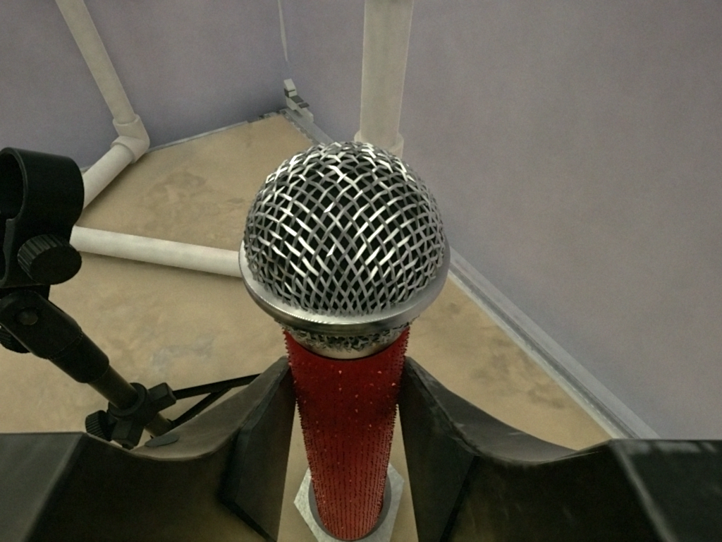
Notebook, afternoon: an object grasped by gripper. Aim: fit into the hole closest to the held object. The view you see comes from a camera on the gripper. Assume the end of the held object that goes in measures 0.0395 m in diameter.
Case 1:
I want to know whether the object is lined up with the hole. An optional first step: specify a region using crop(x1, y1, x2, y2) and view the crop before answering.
crop(240, 342, 440, 542)
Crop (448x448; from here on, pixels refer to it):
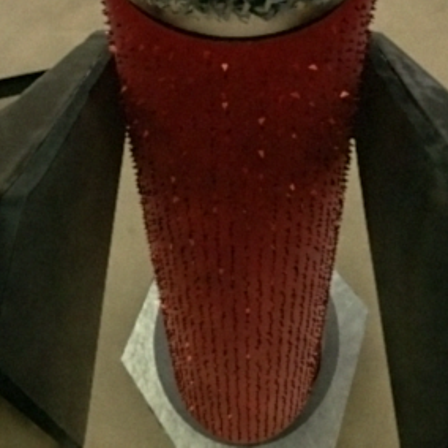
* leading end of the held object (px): (245, 362)
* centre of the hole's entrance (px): (246, 334)
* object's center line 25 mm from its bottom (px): (245, 332)
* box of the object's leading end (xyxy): [177, 290, 313, 444]
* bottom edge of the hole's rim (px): (245, 428)
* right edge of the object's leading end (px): (313, 363)
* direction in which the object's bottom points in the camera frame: [-0.02, 0.73, 0.69]
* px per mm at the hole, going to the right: 3.5
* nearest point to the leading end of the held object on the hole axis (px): (246, 331)
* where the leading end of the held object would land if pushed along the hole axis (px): (245, 365)
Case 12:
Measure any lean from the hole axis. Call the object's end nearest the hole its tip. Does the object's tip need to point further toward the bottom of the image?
No
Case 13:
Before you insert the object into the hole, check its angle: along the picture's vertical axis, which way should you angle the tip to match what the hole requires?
Up
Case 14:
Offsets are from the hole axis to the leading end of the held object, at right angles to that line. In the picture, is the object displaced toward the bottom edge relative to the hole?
Yes
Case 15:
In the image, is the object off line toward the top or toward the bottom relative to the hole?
Toward the bottom
